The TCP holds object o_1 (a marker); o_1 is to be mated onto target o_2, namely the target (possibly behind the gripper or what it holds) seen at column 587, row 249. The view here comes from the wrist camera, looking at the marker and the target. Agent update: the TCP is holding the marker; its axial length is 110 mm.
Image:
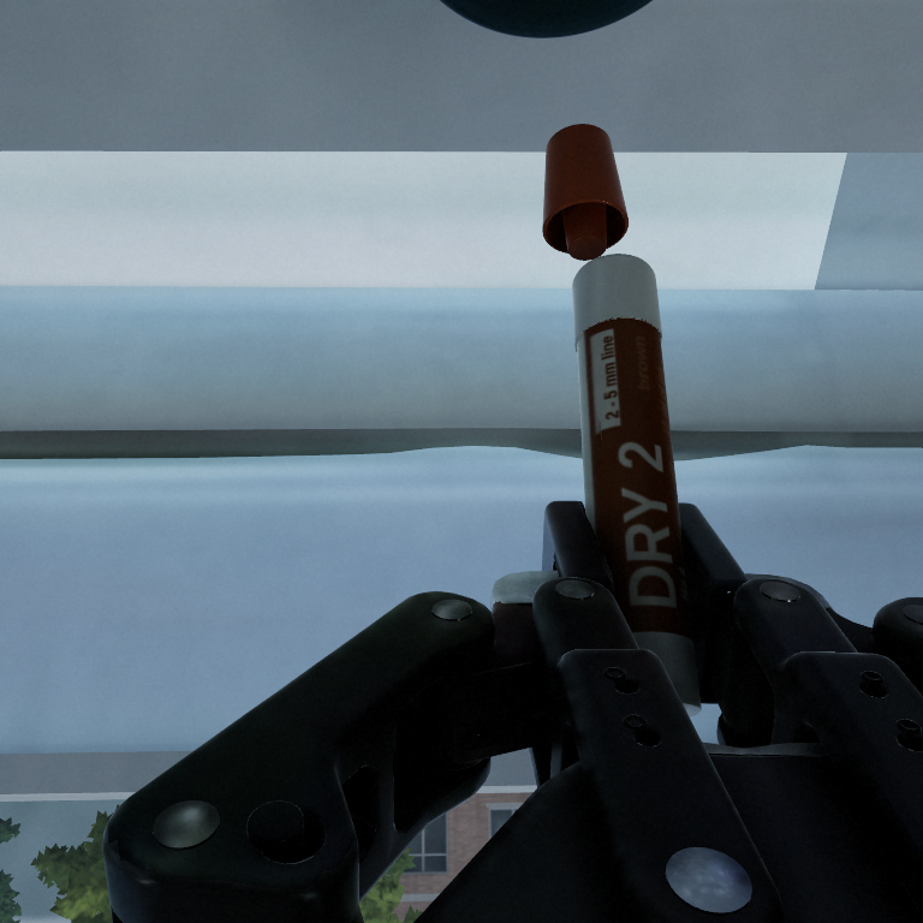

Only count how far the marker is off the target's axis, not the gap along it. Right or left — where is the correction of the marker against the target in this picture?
Left
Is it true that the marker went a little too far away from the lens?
Yes
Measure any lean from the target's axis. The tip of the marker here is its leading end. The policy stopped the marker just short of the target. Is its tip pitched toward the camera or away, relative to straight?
Its tip is pitched away from the camera.
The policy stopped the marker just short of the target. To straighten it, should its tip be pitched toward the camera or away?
Its tip should be pitched toward the camera.
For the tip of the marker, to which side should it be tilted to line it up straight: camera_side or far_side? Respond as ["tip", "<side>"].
["tip", "camera_side"]
